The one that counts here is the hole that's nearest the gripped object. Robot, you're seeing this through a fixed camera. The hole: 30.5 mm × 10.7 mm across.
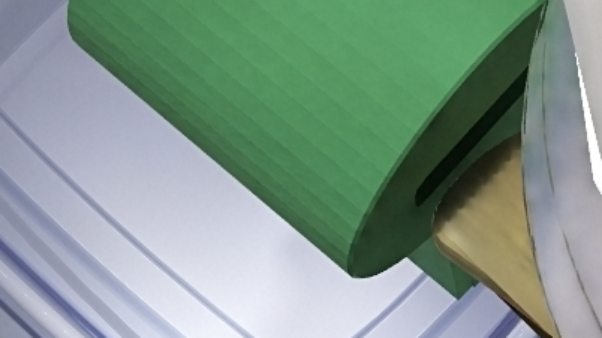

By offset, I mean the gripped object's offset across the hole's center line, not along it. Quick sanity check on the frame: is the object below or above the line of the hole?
Below
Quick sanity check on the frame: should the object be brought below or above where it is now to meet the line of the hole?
Above
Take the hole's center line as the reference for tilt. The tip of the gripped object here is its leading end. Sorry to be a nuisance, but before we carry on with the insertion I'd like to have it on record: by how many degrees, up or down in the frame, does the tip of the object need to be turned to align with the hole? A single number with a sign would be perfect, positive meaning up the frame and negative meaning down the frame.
-5°
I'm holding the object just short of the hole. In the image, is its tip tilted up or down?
Up
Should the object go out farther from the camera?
No
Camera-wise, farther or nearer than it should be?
Farther
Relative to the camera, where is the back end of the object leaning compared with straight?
Toward the camera
